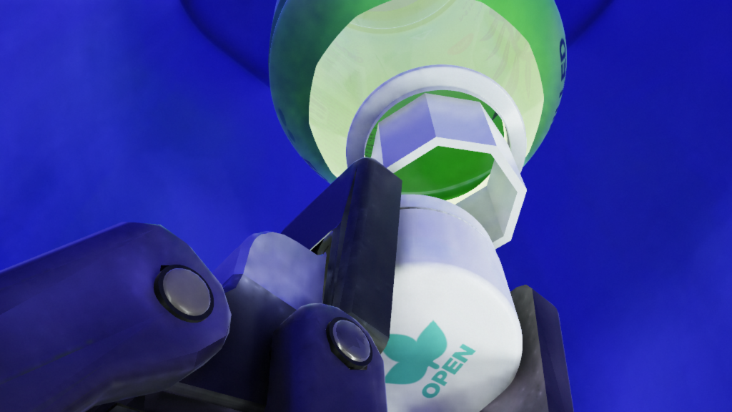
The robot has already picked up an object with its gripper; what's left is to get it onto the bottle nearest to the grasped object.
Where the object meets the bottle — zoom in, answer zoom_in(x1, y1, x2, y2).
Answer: zoom_in(200, 0, 600, 400)
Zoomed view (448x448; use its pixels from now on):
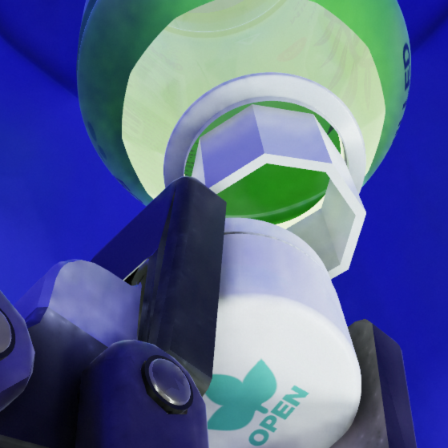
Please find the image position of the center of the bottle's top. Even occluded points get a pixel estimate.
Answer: (279, 230)
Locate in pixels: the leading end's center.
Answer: (230, 310)
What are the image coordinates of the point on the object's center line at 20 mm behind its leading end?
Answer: (242, 396)
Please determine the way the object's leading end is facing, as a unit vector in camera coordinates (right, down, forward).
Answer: [-0.03, -0.46, 0.89]
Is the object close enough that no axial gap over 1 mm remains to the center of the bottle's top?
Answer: No
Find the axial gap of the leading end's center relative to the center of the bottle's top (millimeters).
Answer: 4.6 mm
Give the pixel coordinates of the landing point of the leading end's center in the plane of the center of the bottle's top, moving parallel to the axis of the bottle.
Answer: (227, 292)
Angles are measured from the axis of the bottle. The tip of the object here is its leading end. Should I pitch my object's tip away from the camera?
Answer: No.
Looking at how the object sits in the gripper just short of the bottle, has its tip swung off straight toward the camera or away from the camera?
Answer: Its tip has swung 3° away from the camera.
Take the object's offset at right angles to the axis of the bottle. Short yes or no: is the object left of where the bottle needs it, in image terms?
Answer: Yes
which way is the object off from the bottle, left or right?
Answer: left
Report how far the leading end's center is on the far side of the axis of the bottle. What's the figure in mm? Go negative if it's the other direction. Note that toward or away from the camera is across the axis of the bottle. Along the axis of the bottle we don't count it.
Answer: 8.7
